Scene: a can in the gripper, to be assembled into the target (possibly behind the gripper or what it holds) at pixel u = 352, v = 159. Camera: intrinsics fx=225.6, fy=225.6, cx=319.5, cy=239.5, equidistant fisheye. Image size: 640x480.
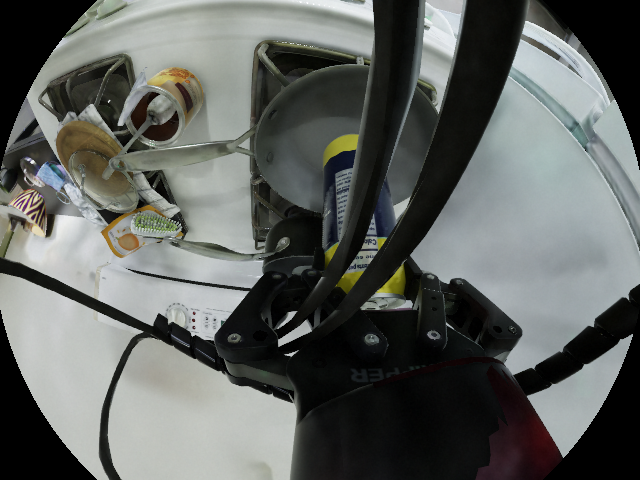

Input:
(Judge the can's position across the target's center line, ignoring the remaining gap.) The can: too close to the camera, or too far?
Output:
Too close
